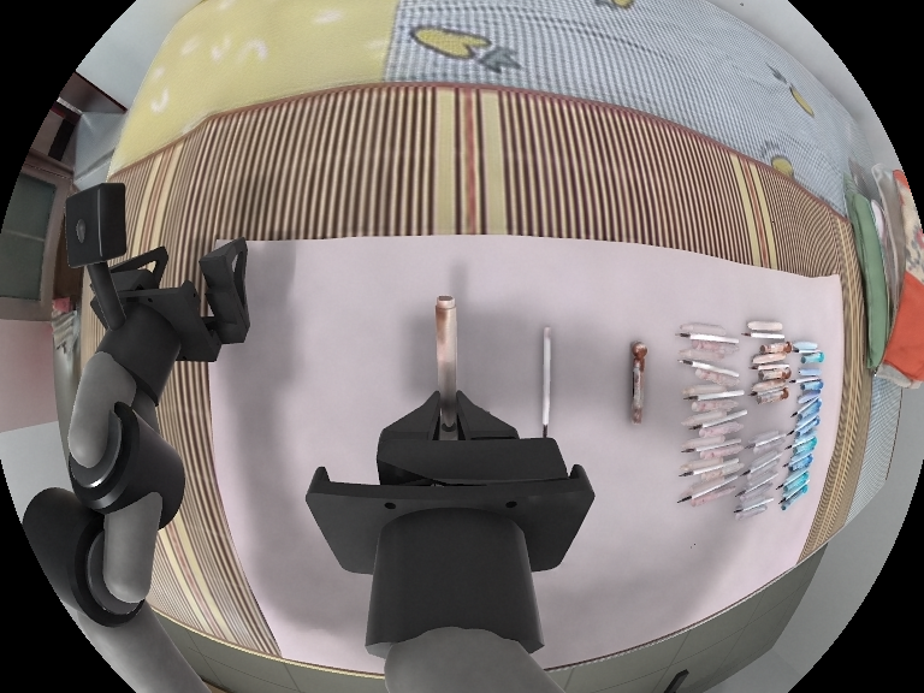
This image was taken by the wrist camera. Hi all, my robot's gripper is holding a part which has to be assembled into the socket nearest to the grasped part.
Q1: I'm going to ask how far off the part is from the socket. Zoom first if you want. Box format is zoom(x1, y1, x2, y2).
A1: zoom(370, 350, 500, 480)
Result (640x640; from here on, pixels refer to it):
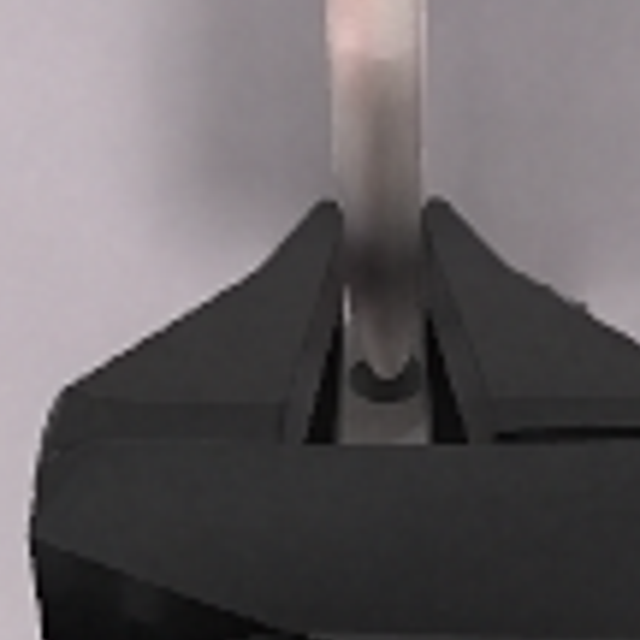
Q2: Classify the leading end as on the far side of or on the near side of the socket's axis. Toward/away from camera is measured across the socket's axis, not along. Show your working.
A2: Leading end at [386, 370], socket at [387, 377]
Gap along the axis ≈ 3.5 mm
Pushed straight in, it lands at [387, 390]
Its miss has a component of 13.2 px to the near side
Scale that way ≈ 4.77 px/mm
Offset = 13.2 / 4.77 = 2.8 mm
So: Near side
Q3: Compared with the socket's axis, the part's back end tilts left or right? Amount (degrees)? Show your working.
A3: Leading end at [386, 370]
50 mm back along its center line: [376, 41]
If it were straight, that would be at [375, 34]
The difference has a component of 0.6 px right
At about 8.68 px/mm, that's 0.6 / 8.68 = 0.1 mm
Its back end leans asin(0.1 / 50) = 0° that way
So: 0°
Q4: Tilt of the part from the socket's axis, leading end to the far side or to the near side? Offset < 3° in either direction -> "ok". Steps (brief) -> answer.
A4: Leading end at [386, 370]
50 mm back along its center line: [376, 41]
If it were straight, that would be at [375, 34]
The difference has a component of 6.6 px to the near side
At about 4.05 px/mm, that's 6.6 / 4.05 = 1.6 mm
Its back end leans asin(1.6 / 50) = 2° that way, so its leading end points to the far side
So: ok
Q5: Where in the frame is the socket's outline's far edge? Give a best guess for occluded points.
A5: [386, 352]
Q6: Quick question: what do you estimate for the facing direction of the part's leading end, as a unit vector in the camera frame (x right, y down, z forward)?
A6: [0.00, 0.89, 0.46]
